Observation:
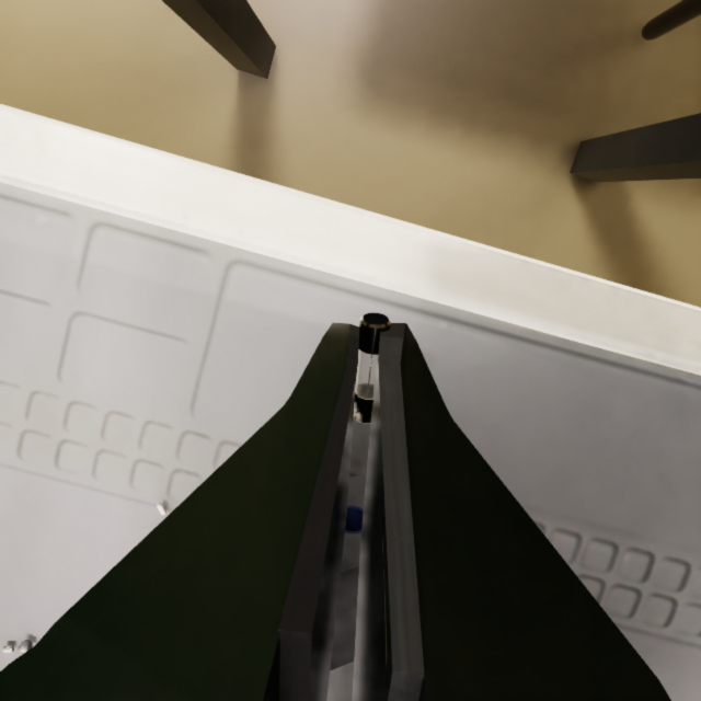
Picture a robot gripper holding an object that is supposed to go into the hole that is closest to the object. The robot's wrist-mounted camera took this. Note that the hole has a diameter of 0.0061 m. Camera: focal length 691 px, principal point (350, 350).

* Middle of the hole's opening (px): (352, 519)
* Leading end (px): (365, 416)
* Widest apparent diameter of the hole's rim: 31 px
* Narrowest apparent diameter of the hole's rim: 23 px
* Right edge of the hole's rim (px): (367, 521)
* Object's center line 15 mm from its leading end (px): (373, 342)
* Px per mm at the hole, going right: 5.1
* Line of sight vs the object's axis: 55.0°
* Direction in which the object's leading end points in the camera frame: [-0.08, 0.87, 0.50]
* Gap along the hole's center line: 26.2 mm
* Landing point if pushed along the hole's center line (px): (353, 519)

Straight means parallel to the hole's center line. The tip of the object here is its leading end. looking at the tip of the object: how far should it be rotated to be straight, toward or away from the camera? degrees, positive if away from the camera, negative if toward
+3.6°

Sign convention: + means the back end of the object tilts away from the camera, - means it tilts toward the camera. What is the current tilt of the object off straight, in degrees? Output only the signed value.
+3.6
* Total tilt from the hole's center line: 3.6°
